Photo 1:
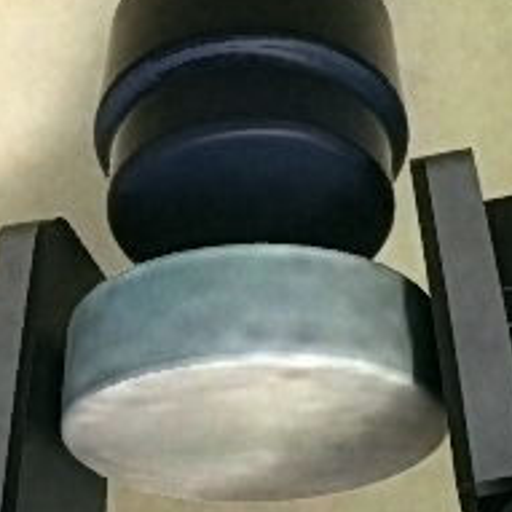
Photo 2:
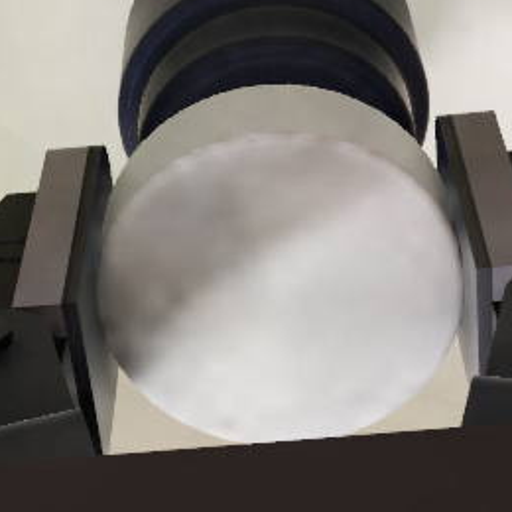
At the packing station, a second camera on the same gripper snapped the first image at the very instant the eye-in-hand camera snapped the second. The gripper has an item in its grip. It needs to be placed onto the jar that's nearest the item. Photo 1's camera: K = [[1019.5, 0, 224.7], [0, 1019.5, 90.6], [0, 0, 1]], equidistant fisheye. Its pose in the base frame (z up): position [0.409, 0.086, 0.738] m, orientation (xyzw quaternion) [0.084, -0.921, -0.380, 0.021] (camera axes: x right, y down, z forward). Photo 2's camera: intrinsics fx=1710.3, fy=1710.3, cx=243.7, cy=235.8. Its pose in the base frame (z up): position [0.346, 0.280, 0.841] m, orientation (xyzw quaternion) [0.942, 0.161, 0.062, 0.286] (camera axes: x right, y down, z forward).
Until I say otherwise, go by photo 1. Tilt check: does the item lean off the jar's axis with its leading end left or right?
left
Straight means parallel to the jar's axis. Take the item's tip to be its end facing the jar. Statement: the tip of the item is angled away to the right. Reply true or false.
false
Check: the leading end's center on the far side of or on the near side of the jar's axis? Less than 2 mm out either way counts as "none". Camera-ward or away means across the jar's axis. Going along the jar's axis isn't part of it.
none
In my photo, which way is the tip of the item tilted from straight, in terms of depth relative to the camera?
Toward the camera
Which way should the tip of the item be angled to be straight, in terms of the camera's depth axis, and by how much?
Away from the camera, 4°
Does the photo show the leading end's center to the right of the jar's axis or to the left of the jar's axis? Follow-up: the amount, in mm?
right, 0.5 mm
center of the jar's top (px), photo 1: [250, 229]
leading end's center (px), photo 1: [254, 339]
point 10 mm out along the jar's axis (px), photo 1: [249, 300]
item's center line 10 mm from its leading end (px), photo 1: [256, 423]
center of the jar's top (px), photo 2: [278, 169]
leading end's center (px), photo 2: [278, 241]
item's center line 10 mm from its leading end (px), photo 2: [280, 287]
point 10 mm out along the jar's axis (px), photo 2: [281, 214]
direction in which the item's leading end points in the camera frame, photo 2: [-0.01, -0.49, 0.87]
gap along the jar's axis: 15.3 mm
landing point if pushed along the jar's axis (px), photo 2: [273, 171]
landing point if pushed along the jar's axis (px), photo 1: [254, 227]
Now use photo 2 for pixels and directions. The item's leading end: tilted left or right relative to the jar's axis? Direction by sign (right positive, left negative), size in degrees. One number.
1
